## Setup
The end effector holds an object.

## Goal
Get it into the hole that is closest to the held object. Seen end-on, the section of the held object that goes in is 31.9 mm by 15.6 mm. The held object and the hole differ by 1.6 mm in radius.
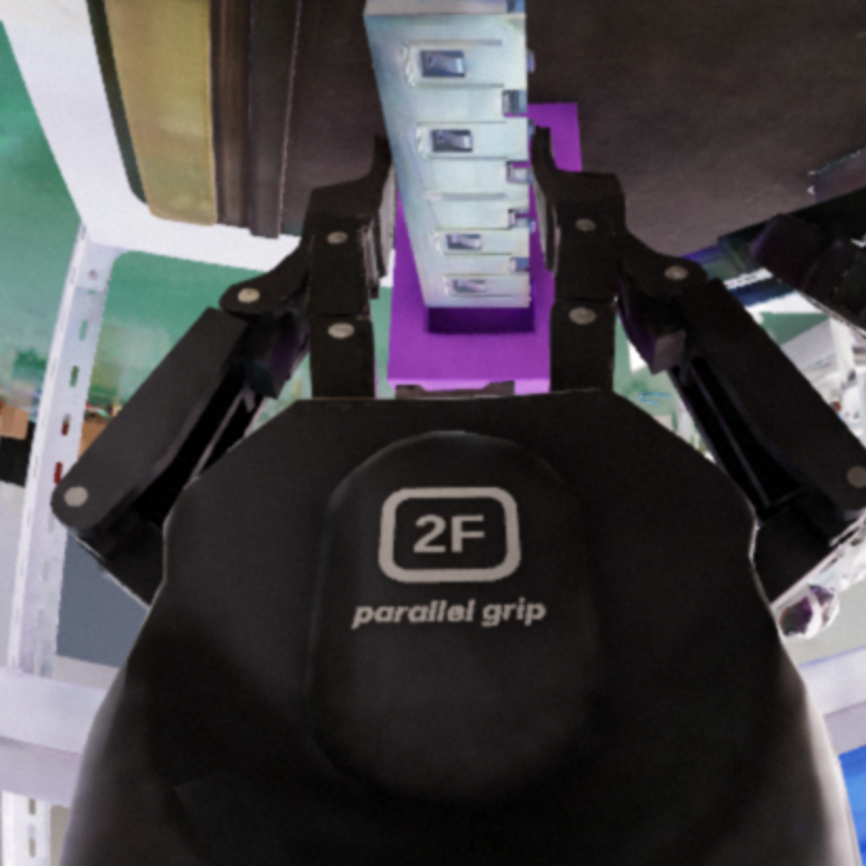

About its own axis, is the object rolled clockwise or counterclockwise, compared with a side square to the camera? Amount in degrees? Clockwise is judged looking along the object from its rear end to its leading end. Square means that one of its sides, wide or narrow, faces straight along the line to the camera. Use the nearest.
Clockwise, 5°

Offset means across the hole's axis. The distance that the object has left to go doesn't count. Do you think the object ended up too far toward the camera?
No

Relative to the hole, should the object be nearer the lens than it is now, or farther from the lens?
Nearer

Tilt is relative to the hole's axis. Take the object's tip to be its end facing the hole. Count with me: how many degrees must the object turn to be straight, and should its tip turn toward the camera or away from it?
11 degrees, away from the camera.

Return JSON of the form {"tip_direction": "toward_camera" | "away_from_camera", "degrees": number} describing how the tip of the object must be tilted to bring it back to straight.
{"tip_direction": "away_from_camera", "degrees": 11}
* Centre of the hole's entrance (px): (479, 306)
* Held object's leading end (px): (478, 289)
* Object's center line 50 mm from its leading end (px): (470, 187)
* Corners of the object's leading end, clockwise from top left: (428, 268), (529, 268), (530, 309), (425, 308)
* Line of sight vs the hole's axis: 20°
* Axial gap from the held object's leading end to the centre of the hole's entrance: 6.0 mm
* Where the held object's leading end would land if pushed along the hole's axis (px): (479, 295)
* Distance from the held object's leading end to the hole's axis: 3.5 mm
